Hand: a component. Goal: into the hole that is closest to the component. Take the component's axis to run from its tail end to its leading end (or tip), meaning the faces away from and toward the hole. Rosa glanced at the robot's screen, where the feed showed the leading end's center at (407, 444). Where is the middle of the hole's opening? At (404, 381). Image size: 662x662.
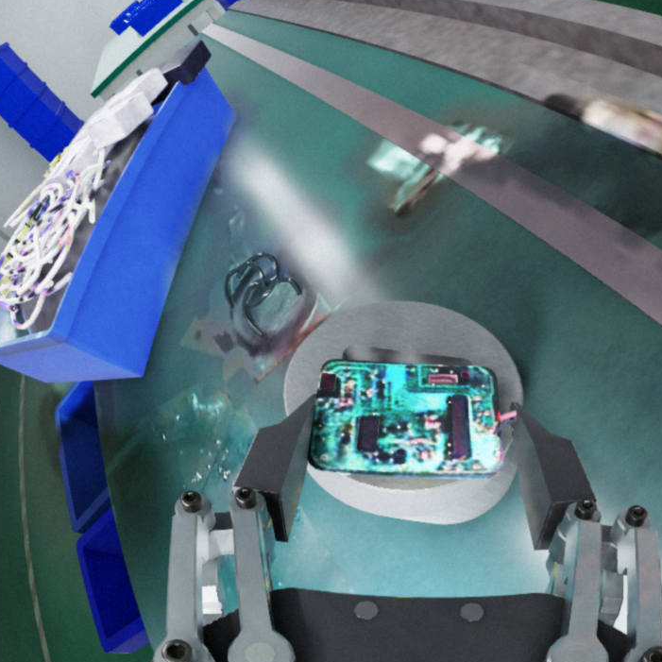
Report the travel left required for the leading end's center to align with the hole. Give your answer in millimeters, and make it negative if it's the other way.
+3.6

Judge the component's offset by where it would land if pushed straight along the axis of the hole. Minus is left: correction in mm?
-3.6 mm

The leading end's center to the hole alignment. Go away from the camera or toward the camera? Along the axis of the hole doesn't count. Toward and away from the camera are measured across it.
Away

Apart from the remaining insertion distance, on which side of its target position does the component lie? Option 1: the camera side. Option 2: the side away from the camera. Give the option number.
1

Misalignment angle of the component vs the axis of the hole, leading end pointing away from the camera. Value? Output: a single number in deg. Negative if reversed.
+7

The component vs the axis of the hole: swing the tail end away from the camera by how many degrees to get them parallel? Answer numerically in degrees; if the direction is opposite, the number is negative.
+7

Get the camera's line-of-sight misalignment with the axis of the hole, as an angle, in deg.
37

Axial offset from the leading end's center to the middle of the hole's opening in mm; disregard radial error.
7.2 mm

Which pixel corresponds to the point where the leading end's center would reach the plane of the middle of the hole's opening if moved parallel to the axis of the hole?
(406, 453)
